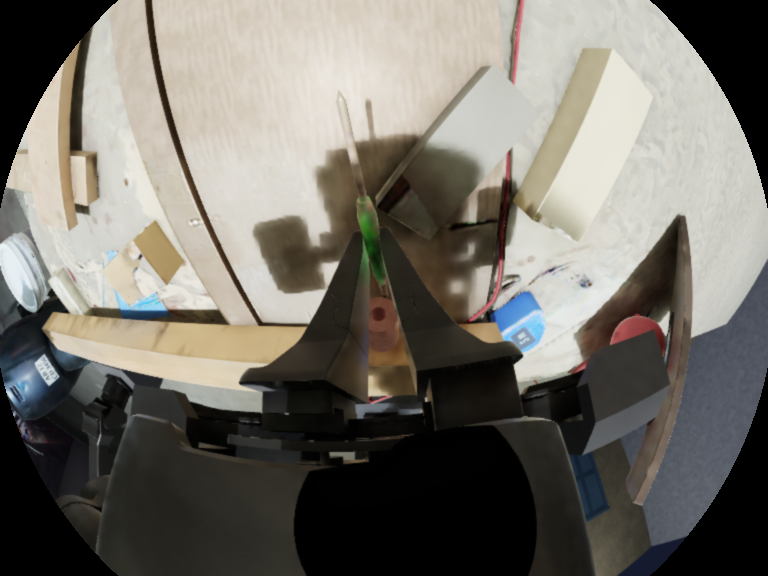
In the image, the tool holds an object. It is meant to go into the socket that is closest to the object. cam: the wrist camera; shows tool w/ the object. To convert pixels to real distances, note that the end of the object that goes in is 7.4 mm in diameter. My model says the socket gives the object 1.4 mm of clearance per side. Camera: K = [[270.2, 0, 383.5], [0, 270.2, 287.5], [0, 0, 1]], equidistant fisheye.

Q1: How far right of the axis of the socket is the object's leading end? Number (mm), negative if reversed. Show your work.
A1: Leading end at (385, 296), socket at (378, 314)
Gap along the axis ≈ 21.7 mm
Pushed straight in, it lands at (386, 313)
Its miss has a component of 8.0 px right
Scale that way ≈ 1.53 px/mm
Offset = 8.0 / 1.53 = 5.2 mm
So: 5.2

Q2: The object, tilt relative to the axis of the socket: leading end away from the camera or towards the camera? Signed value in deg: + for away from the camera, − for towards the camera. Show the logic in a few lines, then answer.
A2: If it were straight, the object would be seen about 31° from end-on
It's seen about 32° from end-on
Its rear end leans 32 - 31 = 1° away from the camera, so its leading end points towards the camera
So: -1

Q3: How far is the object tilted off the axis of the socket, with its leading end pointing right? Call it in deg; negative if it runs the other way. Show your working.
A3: Leading end at (385, 296)
50 mm back along its center line: (371, 236)
If it were straight, that would be at (380, 236)
The difference has a component of 8.8 px left
At about 2.3 px/mm, that's 8.8 / 2.3 = 3.8 mm
Its rear end leans asin(3.8 / 50) = 4° that way, so its leading end points right
So: 4
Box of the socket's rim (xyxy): [370, 307, 386, 321]
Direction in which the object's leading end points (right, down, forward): [0.12, 0.55, 0.83]
